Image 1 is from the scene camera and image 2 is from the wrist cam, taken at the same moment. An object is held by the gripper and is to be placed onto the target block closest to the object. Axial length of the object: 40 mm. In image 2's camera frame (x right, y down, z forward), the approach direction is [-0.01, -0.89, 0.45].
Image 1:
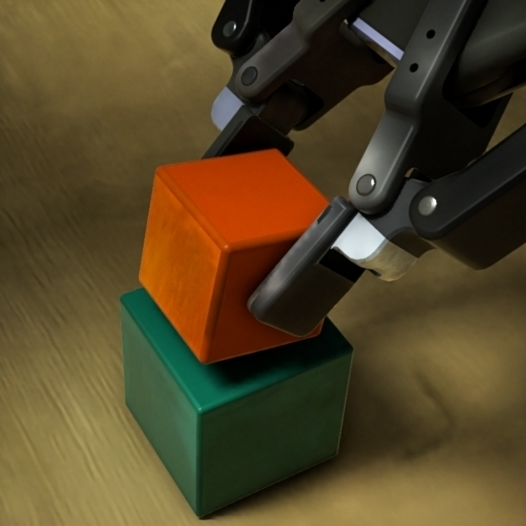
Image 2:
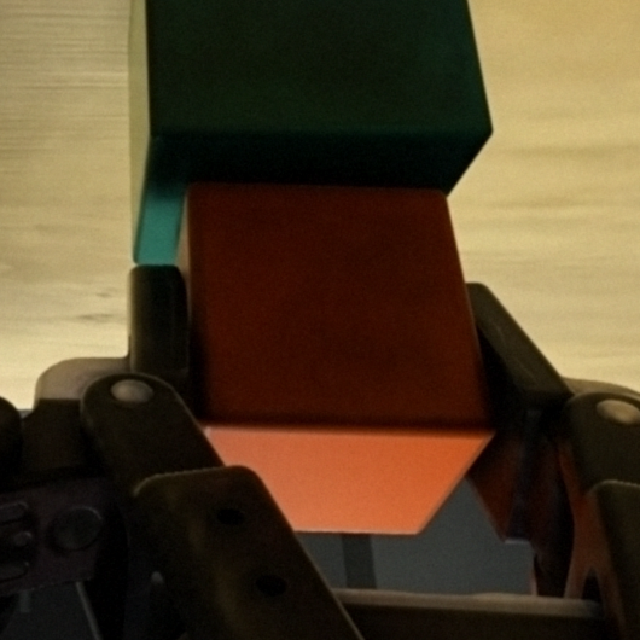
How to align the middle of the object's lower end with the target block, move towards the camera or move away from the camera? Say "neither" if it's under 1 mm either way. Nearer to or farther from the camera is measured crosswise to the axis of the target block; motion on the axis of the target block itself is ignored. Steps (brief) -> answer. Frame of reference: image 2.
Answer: Image 2: leading end at [295, 251], target block at [292, 209]
Image 1: leading end at [228, 309], target block at [235, 320]
Let g be the gap along the axis, d the offset away from image 2's camera, and s the offset to the right in image 2
s ≈ -0.1 mm
In image 2 it looks 6.9 mm out along the axis: 0.91 g + 0.42 d = 6.9
In image 1 it looks 3.0 mm out along the axis: 0.69 g - 0.51 d - 0.52 s = 3.0
Solving: g = 6.3 mm, d = 2.8 mm
Answer: towards

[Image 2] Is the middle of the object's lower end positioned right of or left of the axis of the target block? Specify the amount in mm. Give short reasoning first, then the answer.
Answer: Leading end at [295, 251], target block at [292, 209]
Gap along the axis ≈ 6.4 mm
Pushed straight on, it lands at [292, 216]
Its miss has a component of 0.9 px left
Scale that way ≈ 6.14 px/mm
Offset = 0.9 / 6.14 = 0.1 mm
Answer: left, 0.1 mm

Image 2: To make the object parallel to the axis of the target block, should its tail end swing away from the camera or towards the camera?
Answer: away

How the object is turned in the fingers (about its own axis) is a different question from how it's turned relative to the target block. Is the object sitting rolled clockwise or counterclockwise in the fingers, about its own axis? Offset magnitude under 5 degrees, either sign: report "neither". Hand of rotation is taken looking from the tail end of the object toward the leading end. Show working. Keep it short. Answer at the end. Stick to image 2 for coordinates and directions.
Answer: Across its leading end, its midline runs from [176, 247] to [415, 255]
Square in the fingers, that would run from [176, 247] to [414, 255]
So it's rolled about 0°
Answer: neither
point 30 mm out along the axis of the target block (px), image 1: [239, 243]
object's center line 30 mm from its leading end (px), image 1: [247, 222]
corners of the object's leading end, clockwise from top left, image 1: [136, 281], [251, 257], [321, 337], [201, 368]
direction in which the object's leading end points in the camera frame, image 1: [-0.19, 0.79, 0.58]
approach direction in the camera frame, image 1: [-0.05, 0.72, 0.69]
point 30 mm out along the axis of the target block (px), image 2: [311, 388]
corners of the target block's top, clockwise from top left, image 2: [148, 134], [498, 133], [403, 266], [131, 268]
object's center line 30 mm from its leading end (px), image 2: [313, 421]
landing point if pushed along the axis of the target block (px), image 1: [227, 324]

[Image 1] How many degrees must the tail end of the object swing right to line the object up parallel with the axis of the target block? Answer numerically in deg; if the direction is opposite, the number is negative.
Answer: -8
